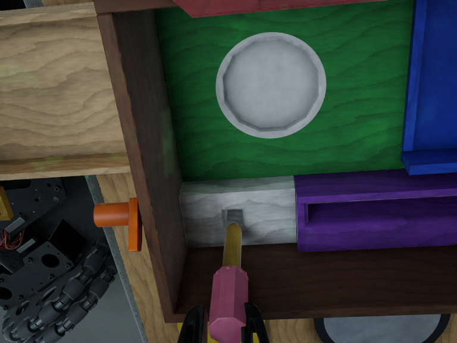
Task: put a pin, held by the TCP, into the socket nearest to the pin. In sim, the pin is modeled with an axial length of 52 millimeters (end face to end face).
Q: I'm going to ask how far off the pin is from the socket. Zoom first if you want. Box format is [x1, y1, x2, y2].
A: [200, 180, 300, 280]
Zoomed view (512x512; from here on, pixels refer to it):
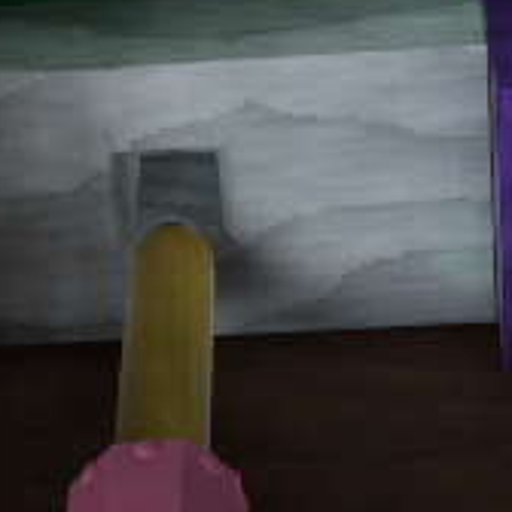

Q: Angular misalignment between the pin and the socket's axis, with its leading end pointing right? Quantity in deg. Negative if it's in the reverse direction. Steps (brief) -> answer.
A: Leading end at (173, 237)
20 mm back along its center line: (164, 410)
If it were straight, that would be at (162, 407)
The difference has a component of 2.1 px right
At about 14.66 px/mm, that's 2.1 / 14.66 = 0.1 mm
Its back end leans asin(0.1 / 20) = 0° that way
Answer: 0

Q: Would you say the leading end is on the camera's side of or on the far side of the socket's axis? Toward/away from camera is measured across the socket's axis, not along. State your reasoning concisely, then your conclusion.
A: Leading end at (173, 237), socket at (174, 200)
Gap along the axis ≈ 1.5 mm
Pushed straight in, it lands at (174, 226)
Its miss has a component of 25.2 px away from the camera
Scale that way ≈ 10.89 px/mm
Offset = 25.2 / 10.89 = 2.3 mm
Answer: Far side

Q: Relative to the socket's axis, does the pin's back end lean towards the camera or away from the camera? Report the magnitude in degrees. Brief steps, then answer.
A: If it were straight, the pin would be seen about 35° from end-on
It's seen about 36° from end-on
Its back end leans 36 - 35 = 1° away from the camera, so its leading end points towards the camera
Answer: 1° away

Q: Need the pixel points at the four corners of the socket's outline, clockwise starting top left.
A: (114, 158), (224, 152), (233, 242), (125, 248)

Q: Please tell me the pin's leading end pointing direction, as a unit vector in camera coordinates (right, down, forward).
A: [0.04, -0.49, 0.87]

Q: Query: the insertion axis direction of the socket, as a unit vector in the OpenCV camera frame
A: [0.05, -0.48, 0.88]

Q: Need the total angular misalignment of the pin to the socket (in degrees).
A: 1
